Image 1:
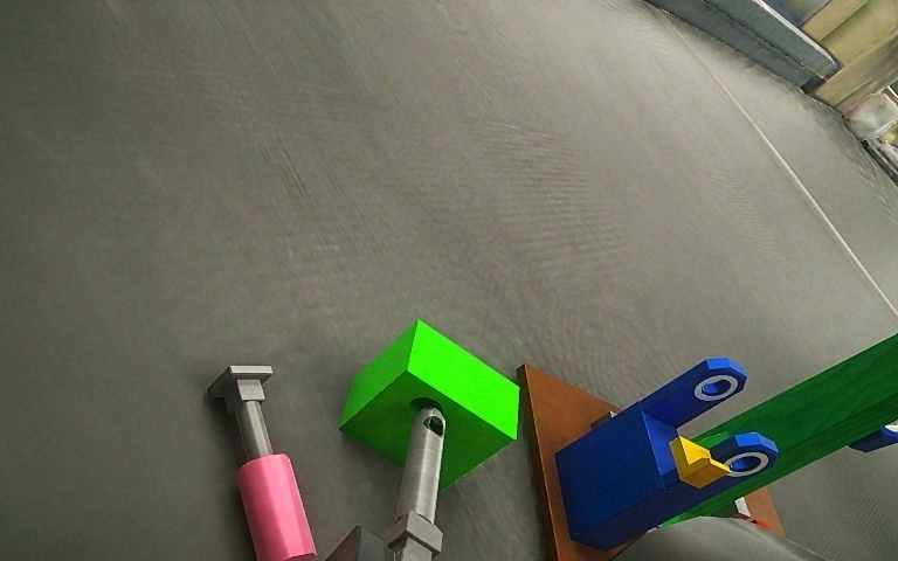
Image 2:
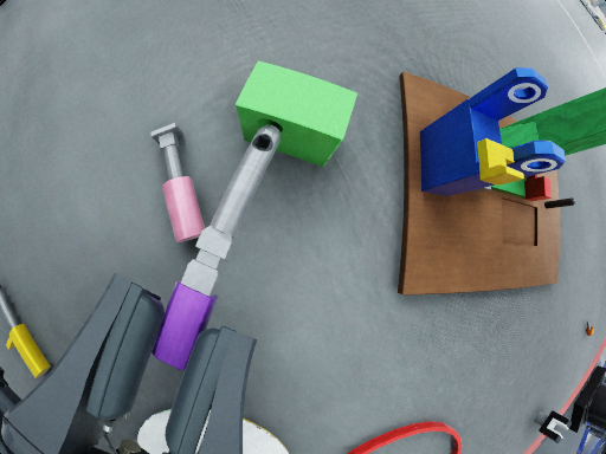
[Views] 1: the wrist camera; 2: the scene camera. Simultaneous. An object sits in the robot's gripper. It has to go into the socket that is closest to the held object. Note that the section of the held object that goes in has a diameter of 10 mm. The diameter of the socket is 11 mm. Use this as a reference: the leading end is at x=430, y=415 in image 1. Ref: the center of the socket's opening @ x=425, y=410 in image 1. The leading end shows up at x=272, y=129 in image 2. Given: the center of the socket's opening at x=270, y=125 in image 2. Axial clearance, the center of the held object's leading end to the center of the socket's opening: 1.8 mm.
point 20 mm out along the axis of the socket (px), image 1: x=415, y=461
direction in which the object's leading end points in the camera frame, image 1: [0.07, -0.48, 0.88]
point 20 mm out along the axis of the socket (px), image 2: x=252, y=169
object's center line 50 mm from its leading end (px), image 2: x=216, y=244
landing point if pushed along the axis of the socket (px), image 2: x=273, y=126
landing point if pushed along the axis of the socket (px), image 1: x=430, y=411
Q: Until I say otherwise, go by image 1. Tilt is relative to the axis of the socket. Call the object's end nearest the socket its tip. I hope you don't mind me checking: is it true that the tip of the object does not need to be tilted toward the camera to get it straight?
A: No
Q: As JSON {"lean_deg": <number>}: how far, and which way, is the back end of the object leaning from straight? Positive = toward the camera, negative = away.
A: {"lean_deg": 9}
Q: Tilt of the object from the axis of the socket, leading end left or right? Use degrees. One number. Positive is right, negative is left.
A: -1
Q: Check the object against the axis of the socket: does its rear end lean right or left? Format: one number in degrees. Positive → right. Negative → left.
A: 1
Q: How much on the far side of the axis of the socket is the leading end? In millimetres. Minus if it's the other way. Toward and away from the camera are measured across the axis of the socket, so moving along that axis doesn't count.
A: 0
